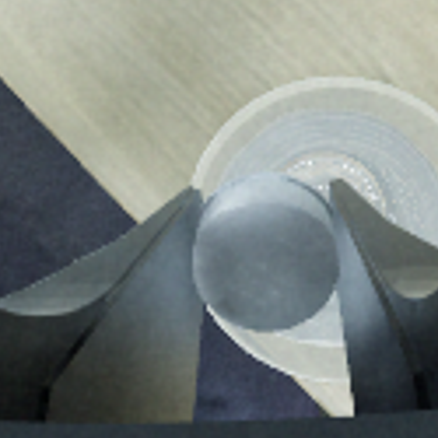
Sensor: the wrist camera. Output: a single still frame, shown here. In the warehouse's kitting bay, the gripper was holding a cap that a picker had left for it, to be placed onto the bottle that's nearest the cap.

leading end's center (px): (266, 242)
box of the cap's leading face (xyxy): [192, 171, 342, 308]
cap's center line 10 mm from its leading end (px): (265, 265)
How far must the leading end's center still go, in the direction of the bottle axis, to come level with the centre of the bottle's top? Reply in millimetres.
Unclear from nearly end-on: probably 6 to 23 mm. A side view would help.
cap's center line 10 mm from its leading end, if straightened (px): (260, 241)
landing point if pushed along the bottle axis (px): (271, 244)
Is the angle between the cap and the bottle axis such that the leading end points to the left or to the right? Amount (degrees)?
left, 4.7°
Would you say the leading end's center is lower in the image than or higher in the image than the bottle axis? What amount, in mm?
lower, 6.2 mm
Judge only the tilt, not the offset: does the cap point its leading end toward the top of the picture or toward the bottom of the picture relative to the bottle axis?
up
